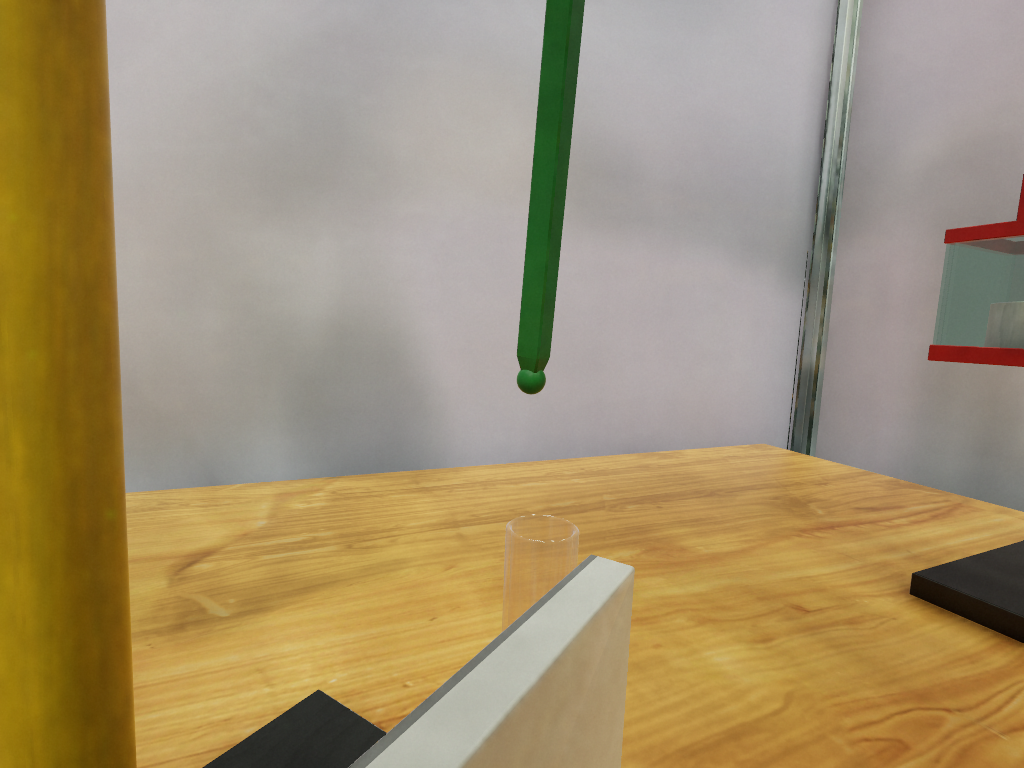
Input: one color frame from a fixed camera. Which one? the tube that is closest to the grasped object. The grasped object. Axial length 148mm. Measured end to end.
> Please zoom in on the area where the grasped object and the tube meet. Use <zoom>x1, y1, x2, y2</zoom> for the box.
<zoom>210, 170, 740, 700</zoom>
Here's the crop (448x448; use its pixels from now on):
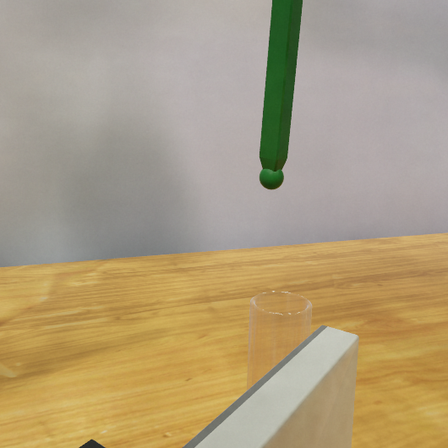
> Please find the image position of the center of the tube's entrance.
[281, 301]
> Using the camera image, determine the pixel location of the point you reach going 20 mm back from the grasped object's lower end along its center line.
[280, 78]
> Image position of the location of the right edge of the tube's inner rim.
[307, 303]
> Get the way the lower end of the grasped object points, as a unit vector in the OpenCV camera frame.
[-0.08, 0.97, 0.21]
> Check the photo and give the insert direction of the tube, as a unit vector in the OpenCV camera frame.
[-0.04, 0.99, 0.11]
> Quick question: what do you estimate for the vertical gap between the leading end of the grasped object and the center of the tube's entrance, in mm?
23.6
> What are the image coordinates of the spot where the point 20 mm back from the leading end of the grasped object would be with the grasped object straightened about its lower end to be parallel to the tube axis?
[275, 79]
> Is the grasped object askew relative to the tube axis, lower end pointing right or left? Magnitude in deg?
3 degrees left
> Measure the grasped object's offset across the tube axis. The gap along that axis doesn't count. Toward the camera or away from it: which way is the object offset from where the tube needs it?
Toward
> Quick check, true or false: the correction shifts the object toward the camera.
False
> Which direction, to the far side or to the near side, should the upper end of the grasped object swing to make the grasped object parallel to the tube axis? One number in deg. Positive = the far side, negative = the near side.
6
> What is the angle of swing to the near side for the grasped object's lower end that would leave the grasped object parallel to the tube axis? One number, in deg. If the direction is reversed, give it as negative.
6
